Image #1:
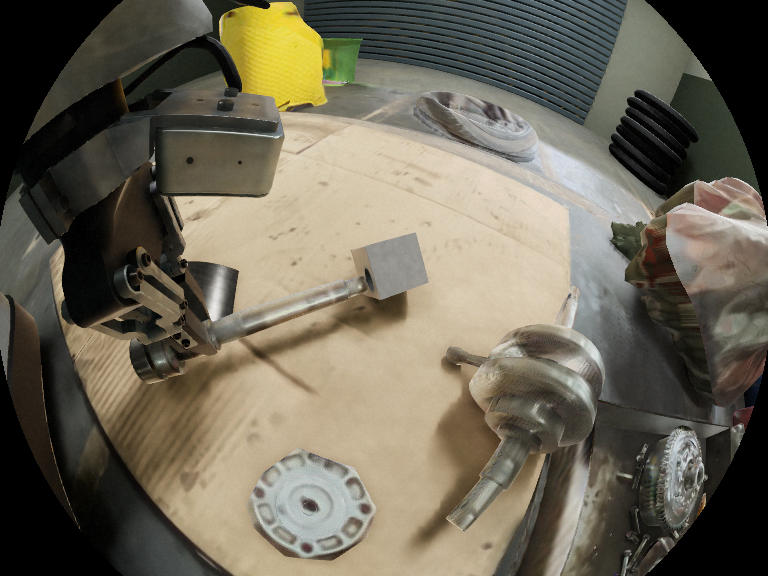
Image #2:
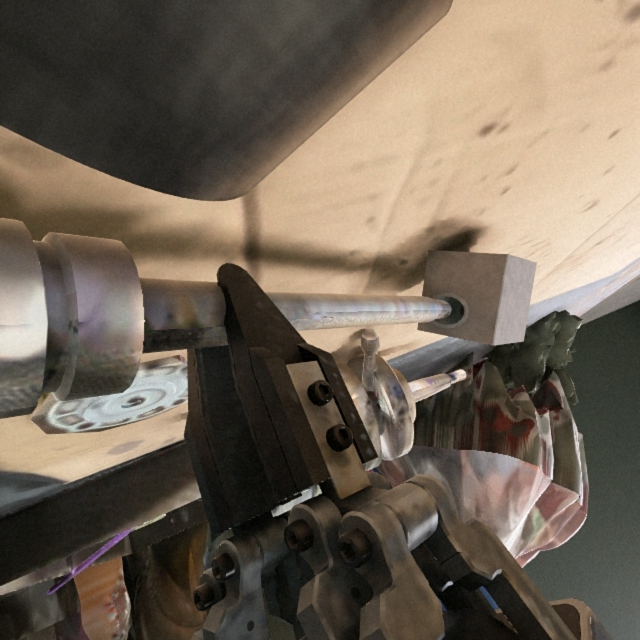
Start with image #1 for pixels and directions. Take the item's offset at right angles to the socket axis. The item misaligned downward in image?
Yes
